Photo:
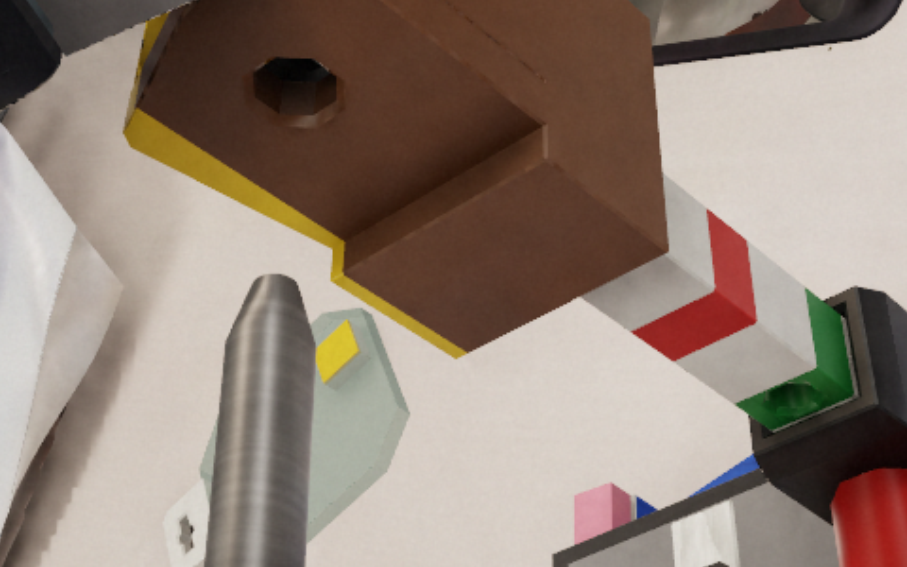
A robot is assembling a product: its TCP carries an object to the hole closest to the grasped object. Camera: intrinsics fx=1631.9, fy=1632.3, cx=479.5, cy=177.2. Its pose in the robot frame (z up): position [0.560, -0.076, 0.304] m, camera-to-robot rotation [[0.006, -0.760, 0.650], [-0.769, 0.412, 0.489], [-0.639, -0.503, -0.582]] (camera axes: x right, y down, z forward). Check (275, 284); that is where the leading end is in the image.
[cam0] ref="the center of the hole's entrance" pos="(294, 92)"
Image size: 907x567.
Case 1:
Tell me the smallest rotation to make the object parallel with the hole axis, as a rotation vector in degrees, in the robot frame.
[0, 1, -1]

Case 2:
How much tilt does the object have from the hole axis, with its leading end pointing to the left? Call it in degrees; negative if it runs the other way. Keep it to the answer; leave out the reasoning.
1

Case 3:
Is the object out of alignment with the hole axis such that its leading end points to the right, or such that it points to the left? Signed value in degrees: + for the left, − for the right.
1

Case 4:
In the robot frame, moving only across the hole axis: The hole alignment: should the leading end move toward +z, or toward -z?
-z

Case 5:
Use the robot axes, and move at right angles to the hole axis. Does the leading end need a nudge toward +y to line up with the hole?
Yes

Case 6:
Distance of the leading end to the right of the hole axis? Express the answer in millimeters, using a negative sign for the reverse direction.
0

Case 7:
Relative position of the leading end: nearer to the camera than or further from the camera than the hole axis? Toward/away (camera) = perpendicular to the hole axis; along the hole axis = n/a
Nearer

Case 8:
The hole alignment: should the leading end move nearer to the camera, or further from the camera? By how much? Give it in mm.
Further, 2 mm

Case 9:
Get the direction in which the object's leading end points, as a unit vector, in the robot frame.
[1.00, 0.02, 0.02]

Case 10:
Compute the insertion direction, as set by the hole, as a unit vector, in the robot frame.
[1.00, 0.00, 0.00]

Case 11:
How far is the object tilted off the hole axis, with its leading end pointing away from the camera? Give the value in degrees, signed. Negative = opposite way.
0

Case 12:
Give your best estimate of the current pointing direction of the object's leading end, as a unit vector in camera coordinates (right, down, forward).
[-0.02, -0.76, 0.65]

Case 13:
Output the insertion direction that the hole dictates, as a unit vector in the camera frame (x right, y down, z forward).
[0.00, -0.76, 0.65]

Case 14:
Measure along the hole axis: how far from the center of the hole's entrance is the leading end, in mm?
23 mm

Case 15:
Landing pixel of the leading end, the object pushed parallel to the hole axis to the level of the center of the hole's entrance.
(297, 78)

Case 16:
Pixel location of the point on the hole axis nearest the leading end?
(272, 298)
